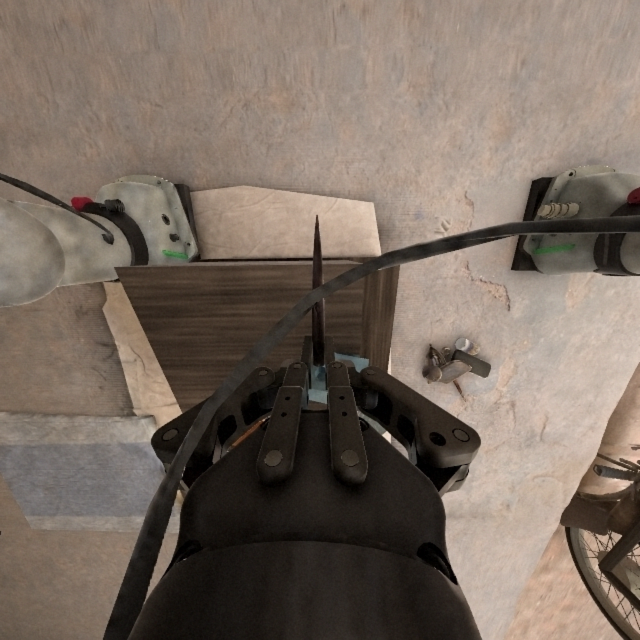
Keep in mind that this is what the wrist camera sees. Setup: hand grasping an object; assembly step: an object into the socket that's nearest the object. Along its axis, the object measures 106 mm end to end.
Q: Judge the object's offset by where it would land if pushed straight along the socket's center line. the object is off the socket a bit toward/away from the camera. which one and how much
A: toward, 5.1 mm

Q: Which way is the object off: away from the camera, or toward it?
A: toward

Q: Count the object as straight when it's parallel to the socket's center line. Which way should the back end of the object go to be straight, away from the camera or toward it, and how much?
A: Toward the camera, 19 degrees.

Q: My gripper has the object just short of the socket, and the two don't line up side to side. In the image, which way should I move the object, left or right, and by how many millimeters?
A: Right, 3.6 mm
